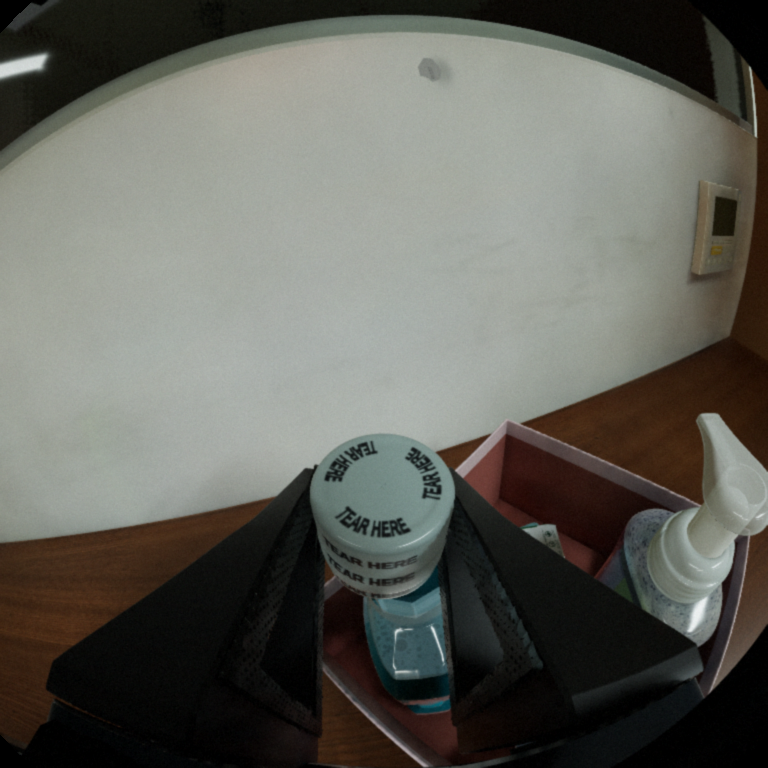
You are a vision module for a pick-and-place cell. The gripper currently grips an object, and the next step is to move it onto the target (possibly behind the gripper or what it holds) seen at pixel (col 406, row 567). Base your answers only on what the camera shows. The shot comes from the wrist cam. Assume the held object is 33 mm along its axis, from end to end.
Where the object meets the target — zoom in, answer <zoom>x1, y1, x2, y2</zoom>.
<zoom>290, 430, 510, 650</zoom>
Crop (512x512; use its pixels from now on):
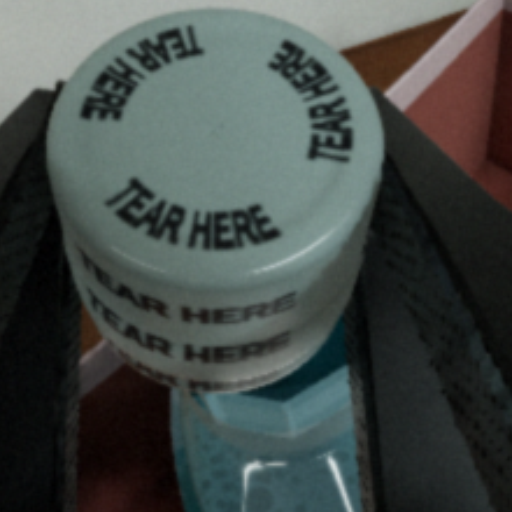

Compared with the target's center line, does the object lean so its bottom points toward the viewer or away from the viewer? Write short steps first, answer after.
Bottom at [215, 273]
30 mm back along its center line: [215, 142]
If it were straight, that would be at [168, 118]
The difference has a component of 30.9 px toward the viewer
At about 8.05 px/mm, that's 30.9 / 8.05 = 3.8 mm
Its top leans asin(3.8 / 30) = 7° that way, so its bottom points away from the viewer
So: away

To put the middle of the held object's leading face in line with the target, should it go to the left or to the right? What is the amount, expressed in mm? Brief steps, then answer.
Bottom at [215, 273], target at [270, 321]
Gap along the axis ≈ 10.4 mm
Pushed straight on, it lands at [227, 310]
Its miss has a component of 38.7 px to the left
Scale that way ≈ 7.73 px/mm
Offset = 38.7 / 7.73 = 5.0 mm
So: right, 5.0 mm

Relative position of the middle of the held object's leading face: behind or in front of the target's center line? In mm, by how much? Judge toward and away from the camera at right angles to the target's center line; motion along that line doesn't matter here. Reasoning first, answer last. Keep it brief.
Bottom at [215, 273], target at [270, 321]
Gap along the axis ≈ 10.4 mm
Pushed straight on, it lands at [227, 310]
Its miss has a component of 20.4 px away from the viewer
Scale that way ≈ 6.6 px/mm
Offset = 20.4 / 6.6 = 3.1 mm
So: behind, 3.1 mm

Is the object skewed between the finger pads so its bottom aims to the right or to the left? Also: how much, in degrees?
0 degrees

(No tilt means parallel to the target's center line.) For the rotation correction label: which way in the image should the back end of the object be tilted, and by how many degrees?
Left, 7°

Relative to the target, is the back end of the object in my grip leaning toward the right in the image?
Yes
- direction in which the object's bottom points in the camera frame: [0.00, 0.77, 0.64]
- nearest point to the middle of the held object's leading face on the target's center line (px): [261, 283]
